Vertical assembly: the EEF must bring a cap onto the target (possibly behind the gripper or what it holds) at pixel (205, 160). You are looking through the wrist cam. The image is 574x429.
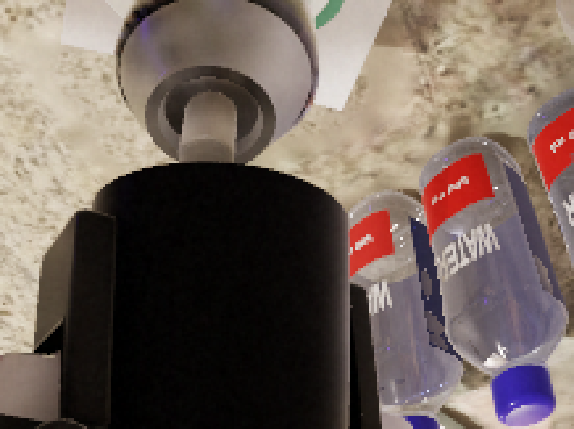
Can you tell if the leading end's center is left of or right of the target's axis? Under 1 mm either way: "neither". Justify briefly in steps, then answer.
Leading end at (219, 223), target at (205, 160)
Gap along the axis ≈ 15.8 mm
Pushed straight on, it lands at (223, 171)
Its miss has a component of 19.5 px right
Scale that way ≈ 4.68 px/mm
Offset = 19.5 / 4.68 = 4.2 mm
So: Right

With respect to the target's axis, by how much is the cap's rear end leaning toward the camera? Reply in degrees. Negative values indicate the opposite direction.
-20

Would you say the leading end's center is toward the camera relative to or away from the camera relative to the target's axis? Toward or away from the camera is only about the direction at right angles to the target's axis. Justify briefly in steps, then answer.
Leading end at (219, 223), target at (205, 160)
Gap along the axis ≈ 15.8 mm
Pushed straight on, it lands at (223, 171)
Its miss has a component of 9.2 px away from the camera
Scale that way ≈ 3.52 px/mm
Offset = 9.2 / 3.52 = 2.6 mm
So: Away

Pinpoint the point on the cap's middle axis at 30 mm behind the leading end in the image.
(210, 371)

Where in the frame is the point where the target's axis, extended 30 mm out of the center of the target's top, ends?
(193, 267)

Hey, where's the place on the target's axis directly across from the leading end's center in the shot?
(199, 212)

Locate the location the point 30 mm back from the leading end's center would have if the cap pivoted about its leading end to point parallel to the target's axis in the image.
(209, 348)
